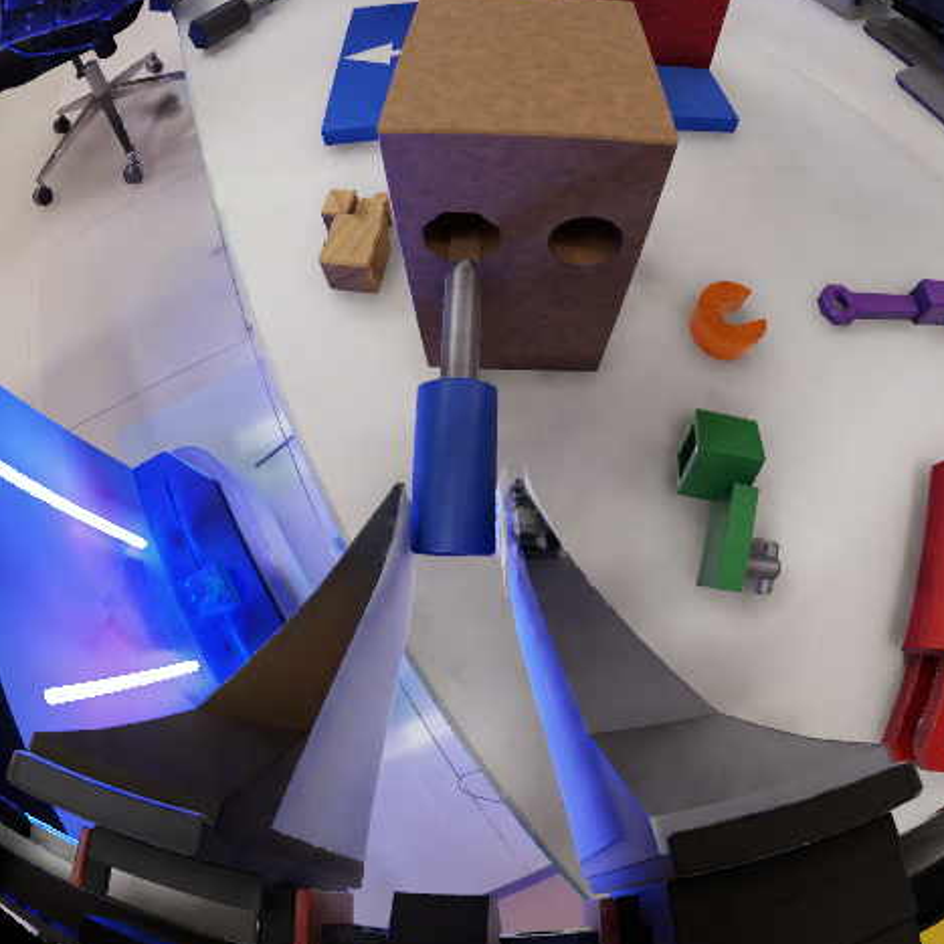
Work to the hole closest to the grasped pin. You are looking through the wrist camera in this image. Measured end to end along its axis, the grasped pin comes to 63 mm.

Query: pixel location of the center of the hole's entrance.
(461, 238)

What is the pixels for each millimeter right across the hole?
4.5

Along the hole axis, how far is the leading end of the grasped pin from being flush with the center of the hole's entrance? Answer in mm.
2.7 mm

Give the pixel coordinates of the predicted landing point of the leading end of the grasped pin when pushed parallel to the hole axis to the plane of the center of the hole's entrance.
(465, 253)

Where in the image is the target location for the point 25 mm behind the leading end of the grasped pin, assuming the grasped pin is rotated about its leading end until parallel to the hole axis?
(457, 362)

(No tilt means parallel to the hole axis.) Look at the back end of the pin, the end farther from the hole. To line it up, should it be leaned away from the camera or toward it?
Toward it

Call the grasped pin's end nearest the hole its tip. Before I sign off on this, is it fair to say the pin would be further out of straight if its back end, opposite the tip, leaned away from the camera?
Yes

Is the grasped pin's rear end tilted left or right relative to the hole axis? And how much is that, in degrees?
1° right

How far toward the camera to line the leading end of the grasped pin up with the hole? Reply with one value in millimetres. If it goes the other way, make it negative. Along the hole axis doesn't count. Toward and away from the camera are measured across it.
5.2

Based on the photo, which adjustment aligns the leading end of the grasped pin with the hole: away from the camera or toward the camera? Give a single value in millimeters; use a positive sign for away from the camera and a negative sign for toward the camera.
-5.2

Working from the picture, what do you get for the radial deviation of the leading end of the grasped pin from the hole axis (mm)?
5.3
